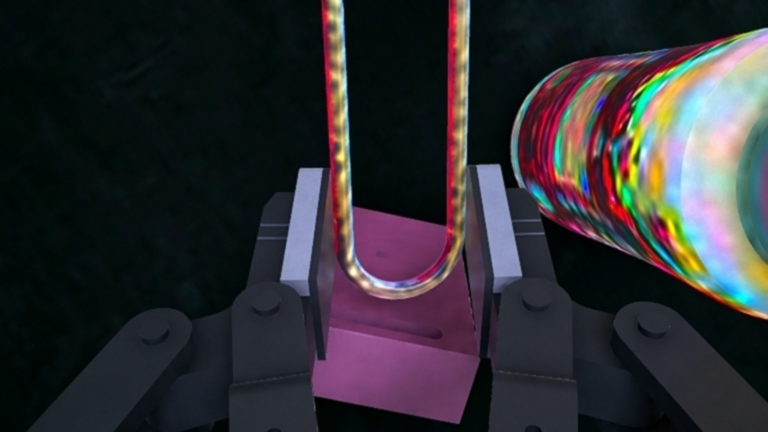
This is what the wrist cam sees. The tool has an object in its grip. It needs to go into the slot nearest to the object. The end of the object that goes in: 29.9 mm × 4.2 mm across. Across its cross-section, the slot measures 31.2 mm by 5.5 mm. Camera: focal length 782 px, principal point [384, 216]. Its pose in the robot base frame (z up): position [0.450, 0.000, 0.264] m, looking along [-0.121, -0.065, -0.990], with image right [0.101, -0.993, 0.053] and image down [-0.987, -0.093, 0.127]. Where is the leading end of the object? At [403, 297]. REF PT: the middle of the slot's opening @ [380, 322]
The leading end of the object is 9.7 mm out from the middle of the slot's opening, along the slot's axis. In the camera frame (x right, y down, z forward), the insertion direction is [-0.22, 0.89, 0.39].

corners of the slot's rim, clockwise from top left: [317, 303], [442, 328], [443, 340], [315, 314]
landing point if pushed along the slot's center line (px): [394, 332]
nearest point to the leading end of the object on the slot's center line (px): [388, 287]
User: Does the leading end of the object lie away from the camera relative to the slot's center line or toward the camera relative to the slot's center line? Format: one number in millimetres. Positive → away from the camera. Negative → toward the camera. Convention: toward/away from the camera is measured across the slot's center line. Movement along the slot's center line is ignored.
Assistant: -2.8
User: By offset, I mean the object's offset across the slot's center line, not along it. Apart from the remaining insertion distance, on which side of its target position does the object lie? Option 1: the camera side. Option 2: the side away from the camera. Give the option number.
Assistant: 1
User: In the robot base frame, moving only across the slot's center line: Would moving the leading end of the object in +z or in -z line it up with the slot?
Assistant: -z
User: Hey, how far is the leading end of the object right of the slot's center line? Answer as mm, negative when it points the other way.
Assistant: 4.0
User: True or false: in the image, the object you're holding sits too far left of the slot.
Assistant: False
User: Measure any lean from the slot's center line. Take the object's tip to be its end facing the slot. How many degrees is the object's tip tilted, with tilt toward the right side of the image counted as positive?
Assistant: 15.5°
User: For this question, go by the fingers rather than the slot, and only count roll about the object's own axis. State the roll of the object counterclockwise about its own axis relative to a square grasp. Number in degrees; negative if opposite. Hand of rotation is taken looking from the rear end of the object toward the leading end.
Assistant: 13.1
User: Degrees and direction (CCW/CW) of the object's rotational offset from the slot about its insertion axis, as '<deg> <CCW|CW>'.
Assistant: 13.4 CCW
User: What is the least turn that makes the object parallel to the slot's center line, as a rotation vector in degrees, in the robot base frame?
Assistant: [5, 0, -15]
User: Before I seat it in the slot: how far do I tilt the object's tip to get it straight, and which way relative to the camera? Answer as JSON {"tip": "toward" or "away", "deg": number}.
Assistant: {"tip": "toward", "deg": 3.1}
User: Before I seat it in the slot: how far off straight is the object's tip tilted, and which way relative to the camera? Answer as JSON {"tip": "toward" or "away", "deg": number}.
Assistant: {"tip": "away", "deg": 3.1}
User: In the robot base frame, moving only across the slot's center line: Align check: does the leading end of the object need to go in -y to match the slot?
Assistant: no
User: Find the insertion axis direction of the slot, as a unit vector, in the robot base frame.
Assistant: [-0.95, 0.11, -0.28]
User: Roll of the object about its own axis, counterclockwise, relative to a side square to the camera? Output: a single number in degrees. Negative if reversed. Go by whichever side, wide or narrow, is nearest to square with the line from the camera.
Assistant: 12.3
